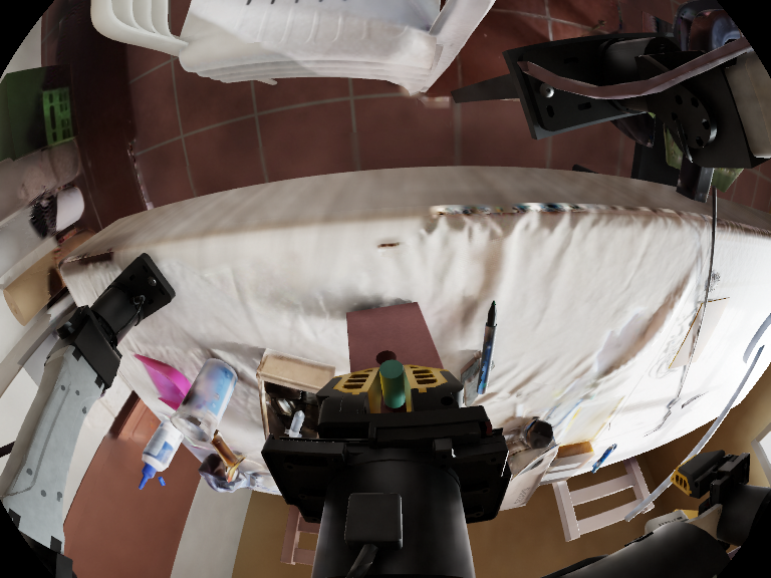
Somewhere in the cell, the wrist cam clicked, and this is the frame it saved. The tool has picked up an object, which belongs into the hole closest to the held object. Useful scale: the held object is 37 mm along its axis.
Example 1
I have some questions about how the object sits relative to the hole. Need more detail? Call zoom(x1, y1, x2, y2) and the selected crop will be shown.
zoom(340, 340, 450, 450)
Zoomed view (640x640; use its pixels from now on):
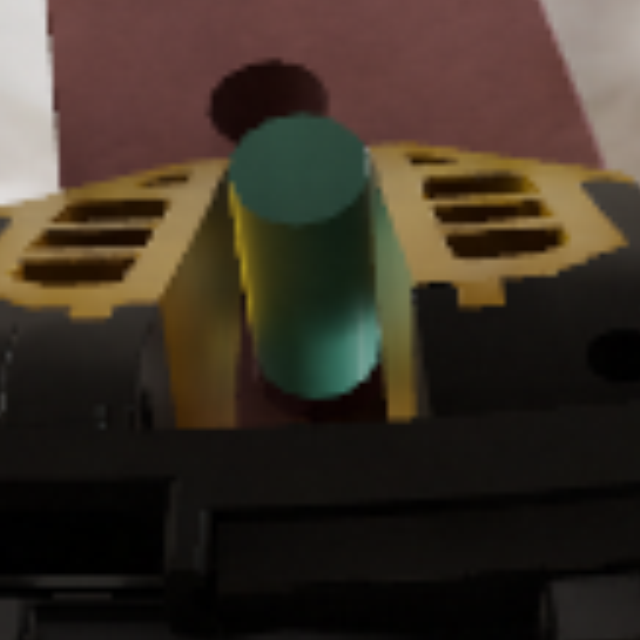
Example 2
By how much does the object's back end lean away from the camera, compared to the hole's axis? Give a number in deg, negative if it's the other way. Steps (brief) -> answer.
If it were straight, the object would be seen about 36° from end-on
It's seen about 32° from end-on
Its back end leans 36 - 32 = 4° towards the camera, so its leading end points away from the camera
Answer: -4
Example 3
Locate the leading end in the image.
(317, 347)
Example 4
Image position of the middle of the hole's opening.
(322, 363)
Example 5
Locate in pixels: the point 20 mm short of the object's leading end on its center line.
(308, 256)
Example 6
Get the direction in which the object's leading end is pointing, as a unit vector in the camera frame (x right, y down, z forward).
[0.07, 0.79, 0.61]
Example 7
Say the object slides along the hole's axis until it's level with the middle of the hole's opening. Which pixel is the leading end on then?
(319, 366)
